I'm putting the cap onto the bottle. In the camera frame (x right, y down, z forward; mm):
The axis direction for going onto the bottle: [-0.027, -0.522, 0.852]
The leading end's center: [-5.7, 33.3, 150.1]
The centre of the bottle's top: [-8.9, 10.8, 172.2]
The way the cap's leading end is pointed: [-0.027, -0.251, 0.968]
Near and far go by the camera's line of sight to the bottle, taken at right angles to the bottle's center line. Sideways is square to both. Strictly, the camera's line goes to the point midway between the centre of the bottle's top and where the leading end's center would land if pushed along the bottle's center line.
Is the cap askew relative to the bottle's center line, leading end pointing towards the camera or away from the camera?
Away
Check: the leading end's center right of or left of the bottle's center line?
Right
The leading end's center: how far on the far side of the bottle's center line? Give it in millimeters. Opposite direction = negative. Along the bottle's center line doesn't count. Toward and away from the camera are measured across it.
7.5
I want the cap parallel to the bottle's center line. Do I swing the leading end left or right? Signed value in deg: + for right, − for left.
-1
